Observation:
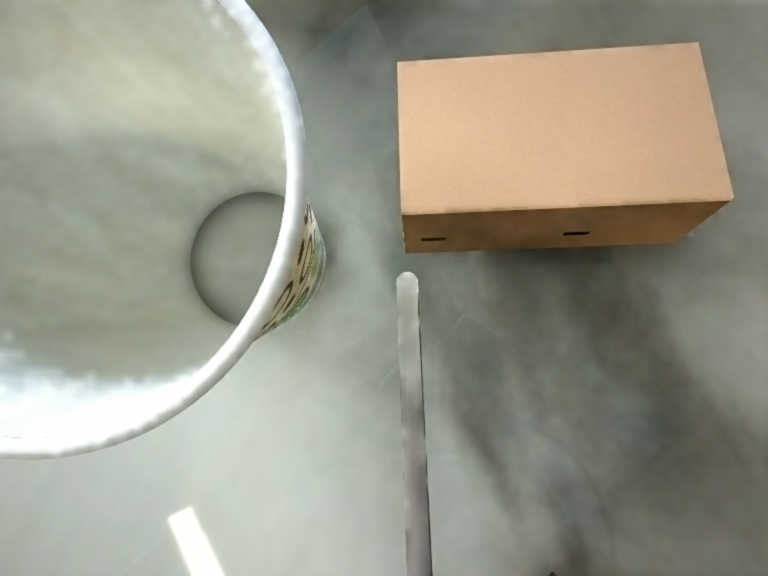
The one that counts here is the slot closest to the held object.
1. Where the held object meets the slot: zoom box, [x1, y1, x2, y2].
[310, 190, 500, 380]
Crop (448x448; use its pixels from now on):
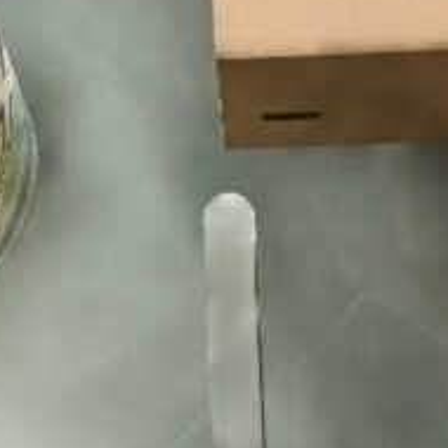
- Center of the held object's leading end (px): (227,194)
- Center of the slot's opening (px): (290,116)
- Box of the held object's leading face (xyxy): [205, 189, 250, 198]
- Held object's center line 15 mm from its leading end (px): (232,311)
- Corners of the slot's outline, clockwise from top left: (260,114), (320,111), (319,118), (260,121)
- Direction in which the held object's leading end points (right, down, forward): [-0.03, -0.96, 0.29]
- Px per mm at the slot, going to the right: 8.0
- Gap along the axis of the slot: 9.9 mm
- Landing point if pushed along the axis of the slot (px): (225,119)
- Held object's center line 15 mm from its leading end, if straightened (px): (231,312)
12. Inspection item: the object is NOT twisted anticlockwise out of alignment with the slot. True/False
False
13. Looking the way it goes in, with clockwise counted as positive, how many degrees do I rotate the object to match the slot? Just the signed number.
+16
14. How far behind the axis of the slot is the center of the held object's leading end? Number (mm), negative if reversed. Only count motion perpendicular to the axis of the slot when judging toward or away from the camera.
0.1
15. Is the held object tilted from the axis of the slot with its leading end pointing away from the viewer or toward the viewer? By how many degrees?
1 deg away
